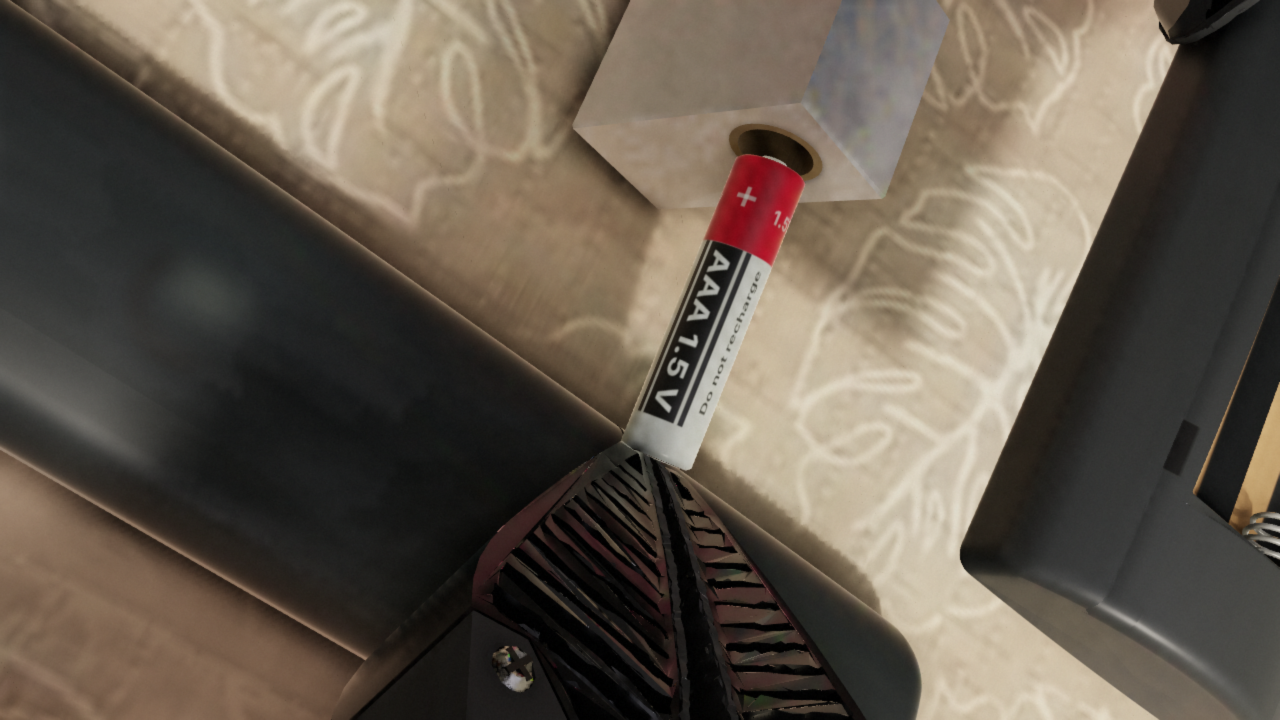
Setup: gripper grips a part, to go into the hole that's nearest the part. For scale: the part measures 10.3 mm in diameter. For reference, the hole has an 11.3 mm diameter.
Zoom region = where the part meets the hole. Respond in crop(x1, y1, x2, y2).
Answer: crop(580, 0, 1010, 430)
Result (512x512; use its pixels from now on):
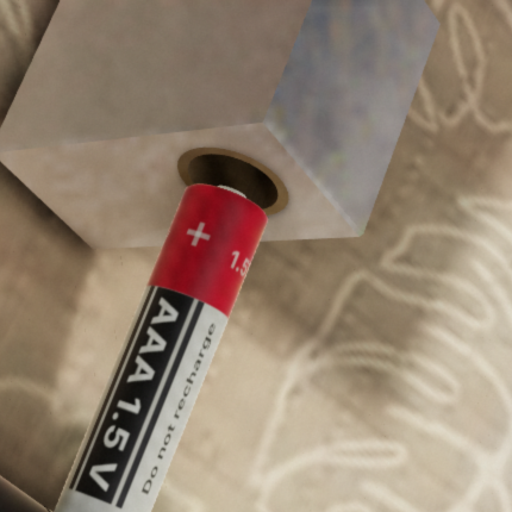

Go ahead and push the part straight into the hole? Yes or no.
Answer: No. Tilt the part's rear end 14 degrees nearer to the camera, pivoting on its leading end. Shift the part 3.8 mm further from the camera. Then slide it straight in.
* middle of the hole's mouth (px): (232, 182)
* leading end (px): (231, 192)
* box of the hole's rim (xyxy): [187, 154, 277, 209]
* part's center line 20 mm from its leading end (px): (167, 350)
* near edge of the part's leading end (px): (236, 181)
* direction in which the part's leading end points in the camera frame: [0.38, -0.92, 0.08]
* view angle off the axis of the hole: 61 degrees
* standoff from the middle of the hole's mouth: 3.3 mm
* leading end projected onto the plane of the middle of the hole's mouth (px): (241, 168)
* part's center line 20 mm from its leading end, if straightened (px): (172, 339)
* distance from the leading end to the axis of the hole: 3.8 mm
